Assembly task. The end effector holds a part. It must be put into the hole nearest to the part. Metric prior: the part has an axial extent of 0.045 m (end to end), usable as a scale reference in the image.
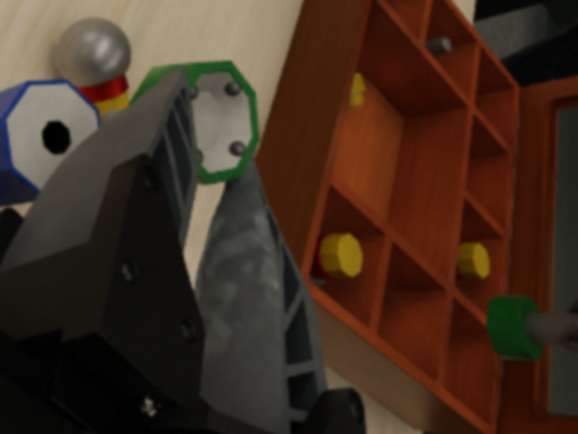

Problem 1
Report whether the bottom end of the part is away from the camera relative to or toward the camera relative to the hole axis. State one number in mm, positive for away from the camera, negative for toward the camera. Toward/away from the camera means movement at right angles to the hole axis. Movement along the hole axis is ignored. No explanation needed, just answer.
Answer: +6.8
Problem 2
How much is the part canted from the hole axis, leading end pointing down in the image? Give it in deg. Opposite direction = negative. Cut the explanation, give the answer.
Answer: -9
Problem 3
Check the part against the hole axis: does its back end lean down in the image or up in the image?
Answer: down
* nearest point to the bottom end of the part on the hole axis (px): (88, 129)
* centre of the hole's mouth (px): (56, 137)
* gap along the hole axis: 16.6 mm
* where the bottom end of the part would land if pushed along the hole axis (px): (73, 131)
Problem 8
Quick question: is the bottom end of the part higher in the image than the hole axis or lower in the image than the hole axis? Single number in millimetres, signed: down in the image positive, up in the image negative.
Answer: -0.5
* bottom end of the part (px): (106, 122)
